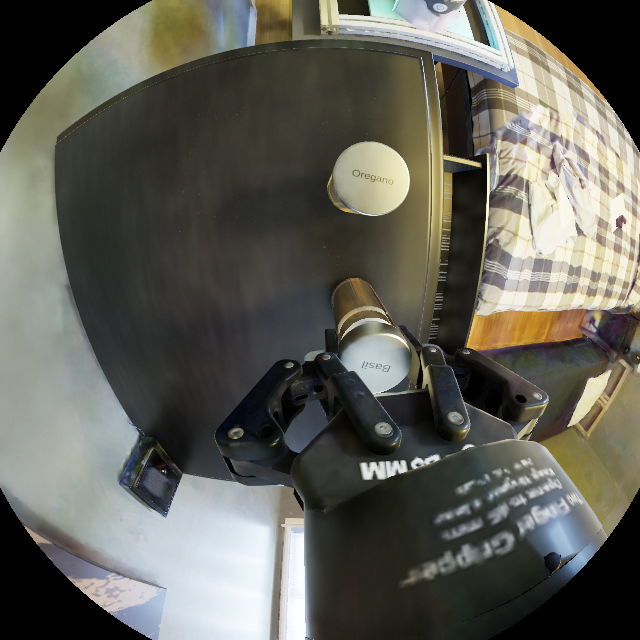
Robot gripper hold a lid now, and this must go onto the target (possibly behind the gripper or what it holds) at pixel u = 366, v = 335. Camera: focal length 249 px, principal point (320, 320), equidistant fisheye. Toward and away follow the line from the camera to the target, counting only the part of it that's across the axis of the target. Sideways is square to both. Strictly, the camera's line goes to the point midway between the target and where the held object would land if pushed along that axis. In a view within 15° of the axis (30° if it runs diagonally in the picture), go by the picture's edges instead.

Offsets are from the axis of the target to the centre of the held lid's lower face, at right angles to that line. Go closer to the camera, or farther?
Farther.
